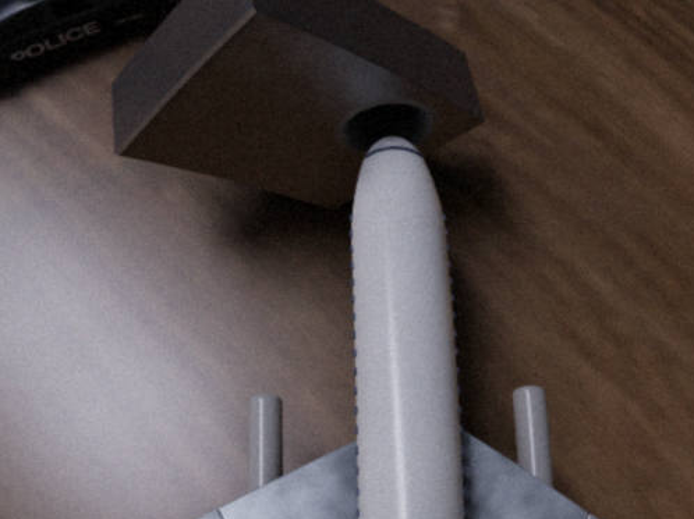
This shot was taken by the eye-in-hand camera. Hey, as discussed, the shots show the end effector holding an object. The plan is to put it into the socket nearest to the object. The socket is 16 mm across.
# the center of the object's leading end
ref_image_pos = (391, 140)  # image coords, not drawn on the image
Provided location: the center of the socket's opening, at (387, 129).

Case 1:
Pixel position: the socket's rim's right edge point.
(432, 122)
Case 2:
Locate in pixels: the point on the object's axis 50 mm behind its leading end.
(410, 392)
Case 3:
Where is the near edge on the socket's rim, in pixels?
(382, 104)
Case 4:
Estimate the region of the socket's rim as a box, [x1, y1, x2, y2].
[343, 103, 432, 152]
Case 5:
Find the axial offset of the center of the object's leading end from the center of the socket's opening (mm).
3 mm
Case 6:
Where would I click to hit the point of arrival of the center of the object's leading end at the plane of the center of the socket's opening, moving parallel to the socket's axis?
(389, 129)
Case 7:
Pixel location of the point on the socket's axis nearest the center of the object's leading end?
(390, 140)
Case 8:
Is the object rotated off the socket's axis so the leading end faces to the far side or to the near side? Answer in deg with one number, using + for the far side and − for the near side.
6
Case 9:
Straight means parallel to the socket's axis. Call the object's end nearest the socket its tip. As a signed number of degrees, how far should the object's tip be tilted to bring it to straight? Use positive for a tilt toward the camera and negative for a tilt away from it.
+6°
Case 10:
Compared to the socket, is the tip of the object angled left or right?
Right.
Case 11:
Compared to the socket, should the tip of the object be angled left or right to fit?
Left.
